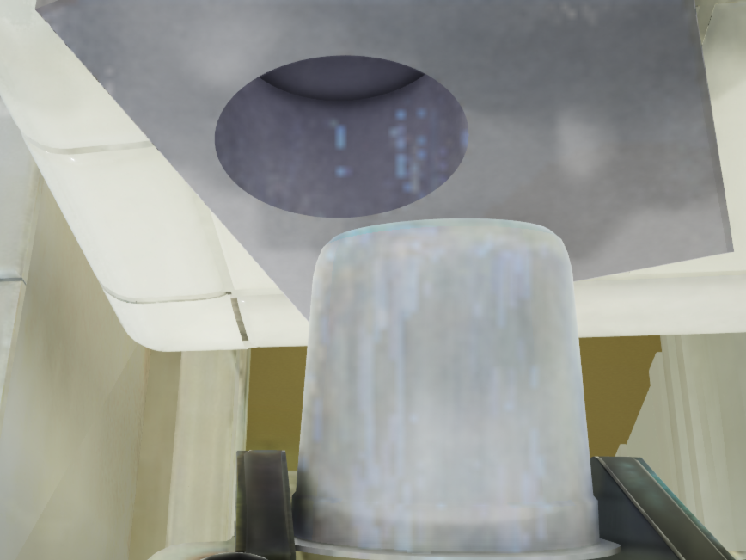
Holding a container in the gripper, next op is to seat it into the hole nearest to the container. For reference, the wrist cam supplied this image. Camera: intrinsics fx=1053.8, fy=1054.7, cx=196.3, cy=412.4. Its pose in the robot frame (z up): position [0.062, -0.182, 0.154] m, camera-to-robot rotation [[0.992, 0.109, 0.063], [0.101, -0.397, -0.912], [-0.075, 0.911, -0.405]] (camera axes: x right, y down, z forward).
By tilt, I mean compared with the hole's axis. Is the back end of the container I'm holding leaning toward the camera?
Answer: No.

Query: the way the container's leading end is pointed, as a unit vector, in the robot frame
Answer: [-0.11, 0.38, -0.92]

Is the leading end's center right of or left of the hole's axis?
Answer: right

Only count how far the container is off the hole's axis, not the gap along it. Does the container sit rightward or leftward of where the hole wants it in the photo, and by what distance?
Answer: Rightward, 15.8 mm

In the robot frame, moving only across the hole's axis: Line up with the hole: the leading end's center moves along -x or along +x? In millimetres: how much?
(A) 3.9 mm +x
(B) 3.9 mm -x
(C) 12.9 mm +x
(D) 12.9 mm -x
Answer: D

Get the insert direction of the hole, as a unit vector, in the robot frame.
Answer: [0.00, 0.00, -1.00]

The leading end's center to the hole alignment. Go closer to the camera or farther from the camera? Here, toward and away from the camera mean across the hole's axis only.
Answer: farther

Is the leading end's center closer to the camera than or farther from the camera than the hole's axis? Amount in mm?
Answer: closer, 9.1 mm

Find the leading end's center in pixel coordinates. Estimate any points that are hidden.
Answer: (438, 239)

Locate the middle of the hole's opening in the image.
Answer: (339, 145)

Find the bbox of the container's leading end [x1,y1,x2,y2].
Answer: [321, 216, 562, 258]

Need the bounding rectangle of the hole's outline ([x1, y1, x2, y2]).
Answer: [214, 55, 468, 217]

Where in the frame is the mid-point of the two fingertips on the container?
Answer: (427, 503)

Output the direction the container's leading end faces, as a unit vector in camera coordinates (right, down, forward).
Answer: [0.00, -1.00, 0.01]

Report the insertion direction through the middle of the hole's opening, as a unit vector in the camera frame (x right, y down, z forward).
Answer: [0.07, -0.91, 0.41]

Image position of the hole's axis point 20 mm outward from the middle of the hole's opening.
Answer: (337, 244)

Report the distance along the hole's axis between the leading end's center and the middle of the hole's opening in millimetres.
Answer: 25.6 mm

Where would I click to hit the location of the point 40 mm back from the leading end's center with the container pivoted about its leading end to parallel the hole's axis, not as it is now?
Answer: (444, 487)

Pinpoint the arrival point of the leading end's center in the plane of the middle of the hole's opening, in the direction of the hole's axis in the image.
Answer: (436, 105)
